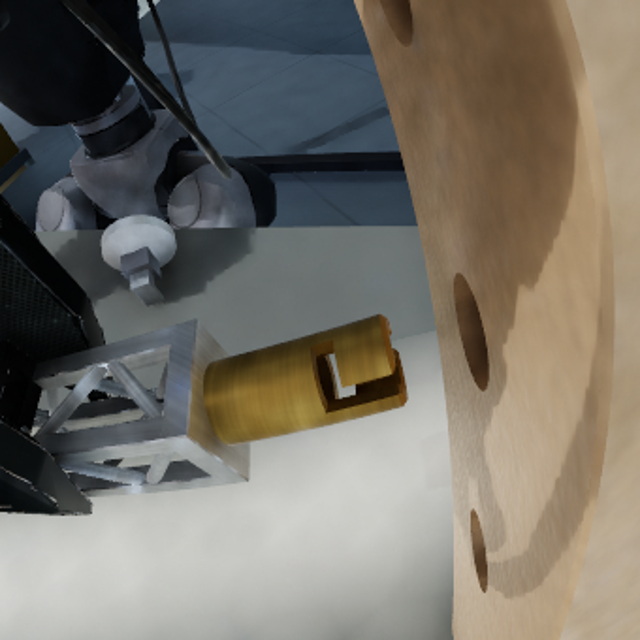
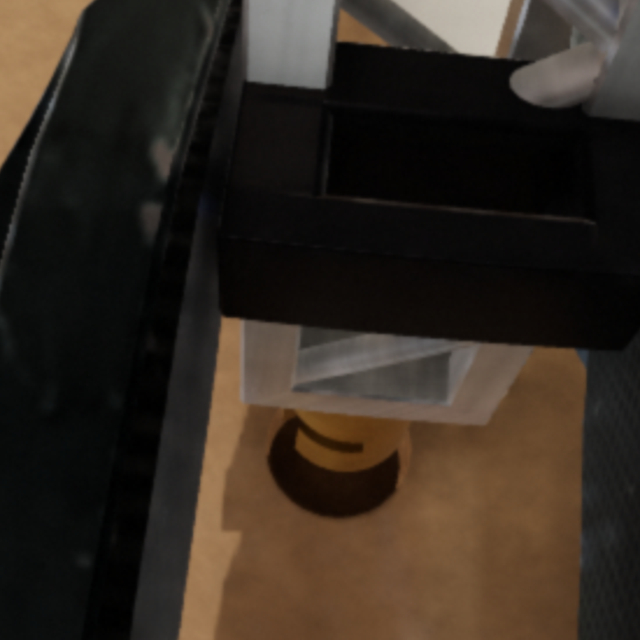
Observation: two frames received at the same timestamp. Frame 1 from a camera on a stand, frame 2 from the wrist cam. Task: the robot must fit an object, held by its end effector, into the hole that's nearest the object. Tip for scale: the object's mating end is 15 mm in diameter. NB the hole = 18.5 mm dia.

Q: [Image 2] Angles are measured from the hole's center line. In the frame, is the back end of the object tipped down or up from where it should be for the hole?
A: up
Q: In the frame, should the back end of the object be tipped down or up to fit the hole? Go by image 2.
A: down
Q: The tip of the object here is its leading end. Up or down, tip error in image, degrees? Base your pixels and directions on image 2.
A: Down 7°
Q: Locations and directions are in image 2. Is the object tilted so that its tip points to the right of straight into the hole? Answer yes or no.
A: no
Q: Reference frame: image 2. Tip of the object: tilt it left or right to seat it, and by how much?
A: Right by 2°
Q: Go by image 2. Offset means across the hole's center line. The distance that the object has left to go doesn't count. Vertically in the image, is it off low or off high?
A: High
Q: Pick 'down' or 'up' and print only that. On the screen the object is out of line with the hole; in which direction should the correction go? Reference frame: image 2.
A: down
